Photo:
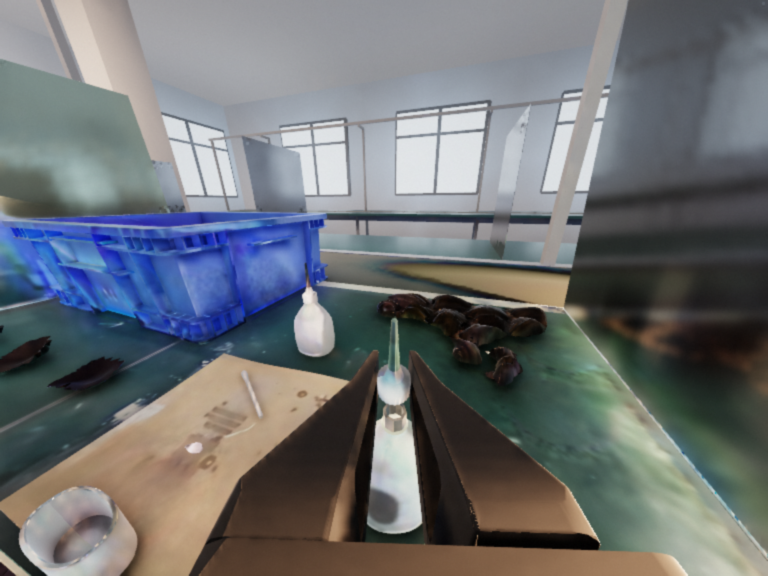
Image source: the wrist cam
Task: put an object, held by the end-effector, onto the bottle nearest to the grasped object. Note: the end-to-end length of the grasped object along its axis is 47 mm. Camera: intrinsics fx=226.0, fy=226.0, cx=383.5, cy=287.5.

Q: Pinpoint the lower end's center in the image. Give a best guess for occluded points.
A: (393,388)

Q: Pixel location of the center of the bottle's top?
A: (394,410)

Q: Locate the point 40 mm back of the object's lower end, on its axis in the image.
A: (394,332)

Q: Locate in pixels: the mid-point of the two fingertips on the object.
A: (393,360)

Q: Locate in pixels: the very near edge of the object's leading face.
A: (393,405)

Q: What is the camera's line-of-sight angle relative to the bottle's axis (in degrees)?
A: 40 degrees

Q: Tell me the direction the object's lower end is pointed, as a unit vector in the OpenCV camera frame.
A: [0.02, 0.80, 0.60]

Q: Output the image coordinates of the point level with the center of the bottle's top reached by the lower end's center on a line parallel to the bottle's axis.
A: (393,413)

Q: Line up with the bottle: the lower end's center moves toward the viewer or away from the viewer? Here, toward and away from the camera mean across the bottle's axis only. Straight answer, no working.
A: away

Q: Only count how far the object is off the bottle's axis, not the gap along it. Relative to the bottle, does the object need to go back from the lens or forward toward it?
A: Back from the lens, 2 mm.

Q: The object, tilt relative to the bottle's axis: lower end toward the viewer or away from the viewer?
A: away

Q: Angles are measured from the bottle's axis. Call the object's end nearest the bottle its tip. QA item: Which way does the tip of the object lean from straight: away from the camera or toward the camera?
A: The tip leans 15° away from the camera.
